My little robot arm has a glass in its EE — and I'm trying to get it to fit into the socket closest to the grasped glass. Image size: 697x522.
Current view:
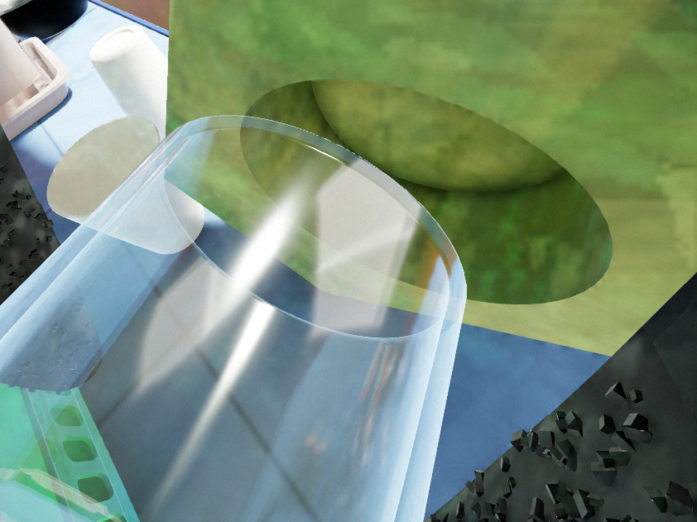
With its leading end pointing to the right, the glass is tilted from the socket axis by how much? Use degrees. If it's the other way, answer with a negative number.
-2.6
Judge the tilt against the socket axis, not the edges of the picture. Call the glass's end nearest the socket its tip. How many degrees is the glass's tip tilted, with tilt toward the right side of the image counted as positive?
-2.6°
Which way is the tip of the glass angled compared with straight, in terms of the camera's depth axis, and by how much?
Away from the camera, 15.6°
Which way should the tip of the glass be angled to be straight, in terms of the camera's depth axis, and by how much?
Toward the camera, 15.6°
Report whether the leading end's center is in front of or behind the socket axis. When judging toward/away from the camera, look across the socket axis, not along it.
Behind
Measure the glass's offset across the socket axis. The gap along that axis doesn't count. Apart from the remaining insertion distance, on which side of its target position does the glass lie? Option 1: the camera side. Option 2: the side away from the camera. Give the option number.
2
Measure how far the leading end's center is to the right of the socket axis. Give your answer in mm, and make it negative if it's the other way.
-14.0
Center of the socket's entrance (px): (374,216)
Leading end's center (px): (284,254)
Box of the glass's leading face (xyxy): [156, 115, 466, 342]
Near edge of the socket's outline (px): (467,108)
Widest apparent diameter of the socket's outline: 394 px
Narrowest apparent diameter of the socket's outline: 182 px
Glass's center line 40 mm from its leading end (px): (176,442)
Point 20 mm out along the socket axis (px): (336,291)
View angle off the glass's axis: 62.1°
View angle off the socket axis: 63.9°
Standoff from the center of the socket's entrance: 18.0 mm
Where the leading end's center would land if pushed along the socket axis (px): (319,195)
